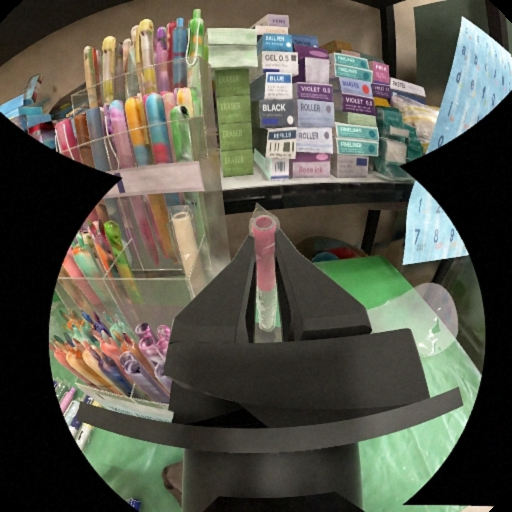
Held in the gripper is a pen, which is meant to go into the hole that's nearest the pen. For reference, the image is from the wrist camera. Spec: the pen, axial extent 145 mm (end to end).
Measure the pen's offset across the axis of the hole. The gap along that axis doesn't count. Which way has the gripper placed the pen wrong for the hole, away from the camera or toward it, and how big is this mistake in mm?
Toward the camera, 3.0 mm.

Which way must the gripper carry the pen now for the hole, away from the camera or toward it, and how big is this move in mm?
Away from the camera, 3.0 mm.

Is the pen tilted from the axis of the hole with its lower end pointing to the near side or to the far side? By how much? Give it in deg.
17° to the far side

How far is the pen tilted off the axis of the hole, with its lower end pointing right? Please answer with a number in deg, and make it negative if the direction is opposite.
0

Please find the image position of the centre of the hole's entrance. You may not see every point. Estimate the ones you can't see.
[267, 336]

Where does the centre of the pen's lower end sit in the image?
[267, 324]

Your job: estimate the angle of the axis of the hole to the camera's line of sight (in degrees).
35

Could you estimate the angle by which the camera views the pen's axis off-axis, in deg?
21

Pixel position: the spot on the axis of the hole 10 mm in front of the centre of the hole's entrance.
[267, 330]

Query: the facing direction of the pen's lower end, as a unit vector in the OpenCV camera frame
[0.05, 0.61, 0.79]

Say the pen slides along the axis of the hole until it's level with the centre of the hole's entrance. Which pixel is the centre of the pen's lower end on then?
[267, 338]

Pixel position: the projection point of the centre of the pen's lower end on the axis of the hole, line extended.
[267, 322]
